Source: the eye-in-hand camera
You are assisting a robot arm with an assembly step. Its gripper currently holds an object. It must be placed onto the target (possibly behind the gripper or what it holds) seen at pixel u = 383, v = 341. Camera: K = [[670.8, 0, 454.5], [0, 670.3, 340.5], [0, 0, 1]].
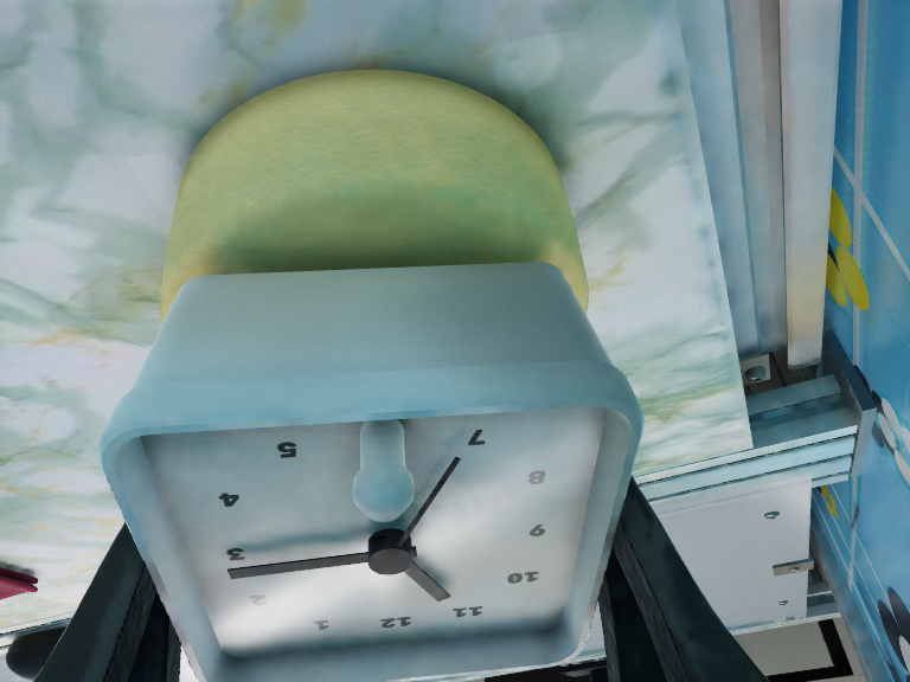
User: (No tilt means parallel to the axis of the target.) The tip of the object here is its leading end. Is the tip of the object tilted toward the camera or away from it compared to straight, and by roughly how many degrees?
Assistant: Away from the camera, 19°
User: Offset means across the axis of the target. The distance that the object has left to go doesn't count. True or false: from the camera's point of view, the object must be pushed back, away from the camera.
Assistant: True
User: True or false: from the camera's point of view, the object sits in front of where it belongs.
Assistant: True
